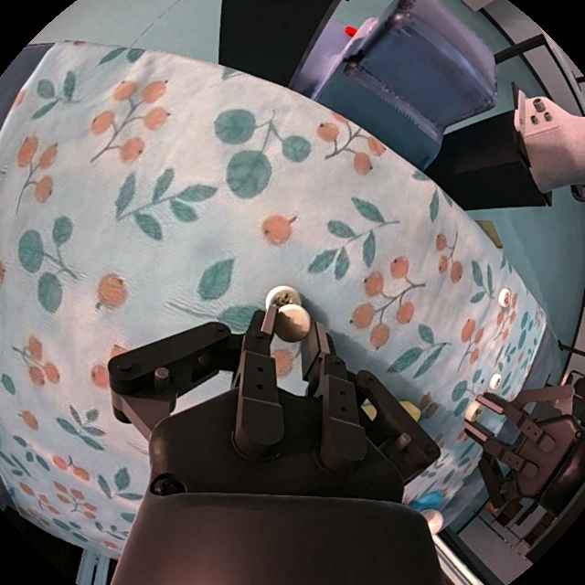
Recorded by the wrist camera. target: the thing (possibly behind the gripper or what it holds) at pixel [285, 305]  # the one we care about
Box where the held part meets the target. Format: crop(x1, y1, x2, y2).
crop(230, 260, 350, 380)
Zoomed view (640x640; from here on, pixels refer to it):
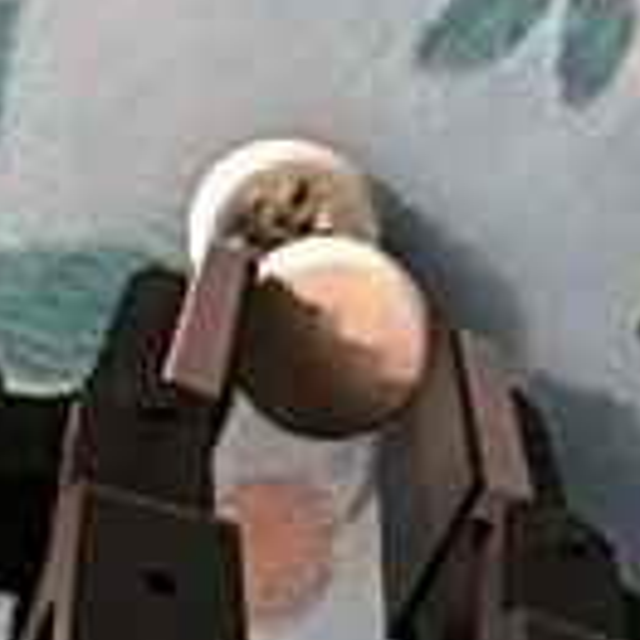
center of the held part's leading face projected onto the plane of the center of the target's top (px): [317, 319]
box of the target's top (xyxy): [202, 151, 385, 333]

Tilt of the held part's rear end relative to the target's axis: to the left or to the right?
left

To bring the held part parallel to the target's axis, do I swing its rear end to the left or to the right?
right
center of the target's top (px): [295, 243]

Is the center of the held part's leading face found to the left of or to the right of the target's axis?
right

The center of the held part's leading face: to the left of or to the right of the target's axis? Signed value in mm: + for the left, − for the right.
-2.9
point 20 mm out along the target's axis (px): [336, 281]
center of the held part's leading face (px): [325, 328]
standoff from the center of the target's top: 4.0 mm

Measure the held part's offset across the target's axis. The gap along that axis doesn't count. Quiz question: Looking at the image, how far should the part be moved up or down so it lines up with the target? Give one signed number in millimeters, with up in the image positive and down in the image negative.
+10.2 mm

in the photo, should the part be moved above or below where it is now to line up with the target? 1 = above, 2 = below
1
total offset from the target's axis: 10.6 mm
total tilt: 11 degrees
